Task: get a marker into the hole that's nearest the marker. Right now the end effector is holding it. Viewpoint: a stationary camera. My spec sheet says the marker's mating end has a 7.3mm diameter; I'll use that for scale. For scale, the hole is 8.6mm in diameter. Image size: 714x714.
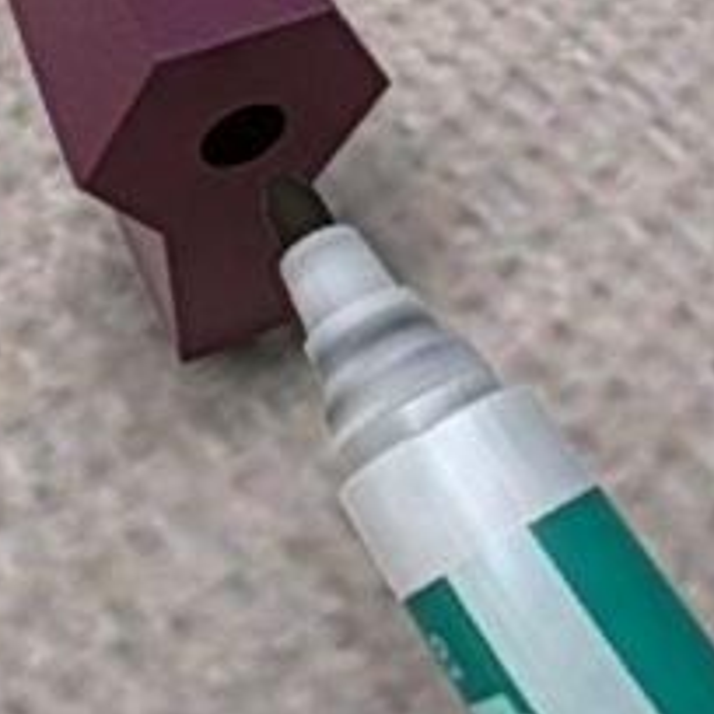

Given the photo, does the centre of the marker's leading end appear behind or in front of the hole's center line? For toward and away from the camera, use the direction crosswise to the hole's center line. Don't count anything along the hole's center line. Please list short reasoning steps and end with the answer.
Leading end at (274, 174), hole at (243, 136)
Gap along the axis ≈ 6.3 mm
Pushed straight in, it lands at (243, 120)
Its miss has a component of 14.2 px toward the viewer
Scale that way ≈ 6.02 px/mm
Offset = 14.2 / 6.02 = 2.4 mm
So: in front

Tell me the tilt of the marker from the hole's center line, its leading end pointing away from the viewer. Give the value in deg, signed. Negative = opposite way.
1
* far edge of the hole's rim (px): (256, 157)
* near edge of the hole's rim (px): (230, 113)
